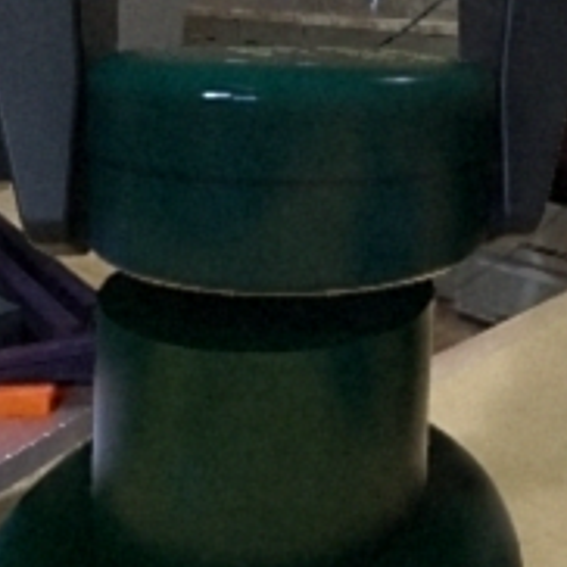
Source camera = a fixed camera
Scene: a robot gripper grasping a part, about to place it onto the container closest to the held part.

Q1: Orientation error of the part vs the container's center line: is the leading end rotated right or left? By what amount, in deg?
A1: right, 0.5°

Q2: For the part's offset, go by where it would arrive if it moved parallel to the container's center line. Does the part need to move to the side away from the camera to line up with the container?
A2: No

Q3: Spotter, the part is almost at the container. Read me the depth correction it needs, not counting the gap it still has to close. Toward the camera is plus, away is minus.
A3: +6.1 mm

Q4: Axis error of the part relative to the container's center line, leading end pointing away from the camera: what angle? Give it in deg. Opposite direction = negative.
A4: -0.7
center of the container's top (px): [272, 282]
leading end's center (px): [294, 230]
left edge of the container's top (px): [99, 283]
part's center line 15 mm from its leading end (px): [299, 85]
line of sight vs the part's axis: 74.5°
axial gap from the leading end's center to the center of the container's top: 3.3 mm
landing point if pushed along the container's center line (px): [293, 261]
